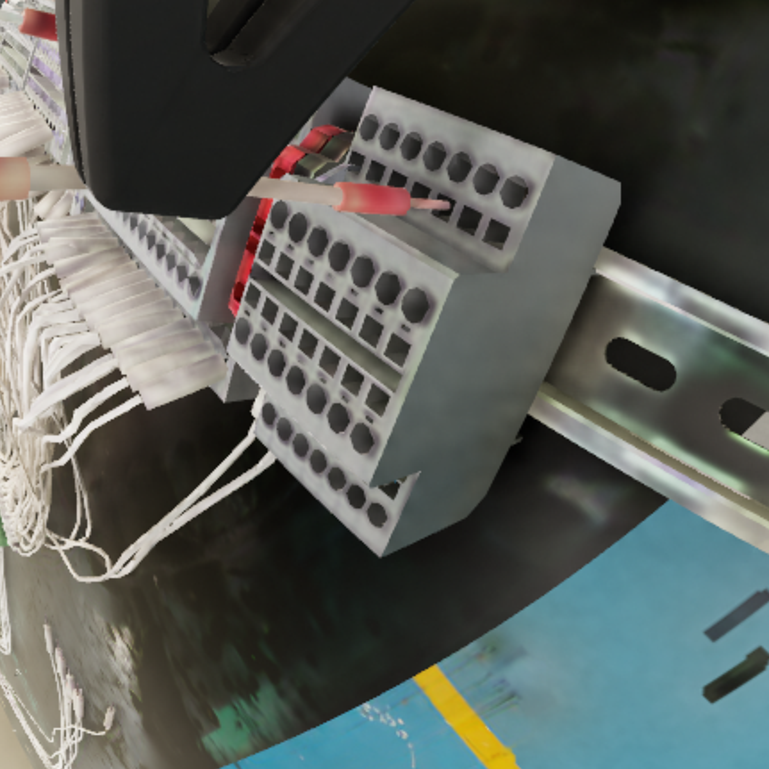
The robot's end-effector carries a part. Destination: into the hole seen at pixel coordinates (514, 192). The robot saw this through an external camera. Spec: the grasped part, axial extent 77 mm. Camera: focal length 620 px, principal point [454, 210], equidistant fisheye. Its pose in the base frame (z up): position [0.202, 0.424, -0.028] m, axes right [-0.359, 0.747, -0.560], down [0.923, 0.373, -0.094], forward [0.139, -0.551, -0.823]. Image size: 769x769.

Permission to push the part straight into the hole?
No. Swing the part's back end 5° toward the top of the picture, pivoting on its leading end. Move the part 0.004 m toward the top of the picture and 0.010 m nearer to the camera. Then slide it straight in.

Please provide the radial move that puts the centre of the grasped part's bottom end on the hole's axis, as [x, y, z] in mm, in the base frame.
[-5.6, 8.6, 0.0]

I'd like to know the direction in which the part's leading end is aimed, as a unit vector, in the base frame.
[-0.09, 0.01, -1.00]

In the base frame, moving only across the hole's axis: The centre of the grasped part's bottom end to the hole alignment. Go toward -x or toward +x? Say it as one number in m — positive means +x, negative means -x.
-0.006

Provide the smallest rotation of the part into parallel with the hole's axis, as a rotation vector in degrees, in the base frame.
[0, -5, 0]

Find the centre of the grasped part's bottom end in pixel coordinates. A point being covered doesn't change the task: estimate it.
[447, 205]

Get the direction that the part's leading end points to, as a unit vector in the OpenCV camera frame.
[0.60, 0.01, 0.80]

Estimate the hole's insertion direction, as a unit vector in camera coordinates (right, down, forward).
[0.56, 0.09, 0.82]

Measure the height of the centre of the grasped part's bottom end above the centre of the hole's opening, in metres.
0.002 m

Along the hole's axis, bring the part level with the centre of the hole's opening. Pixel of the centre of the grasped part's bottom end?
[453, 206]

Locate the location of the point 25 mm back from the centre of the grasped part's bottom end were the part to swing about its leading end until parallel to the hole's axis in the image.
[321, 183]
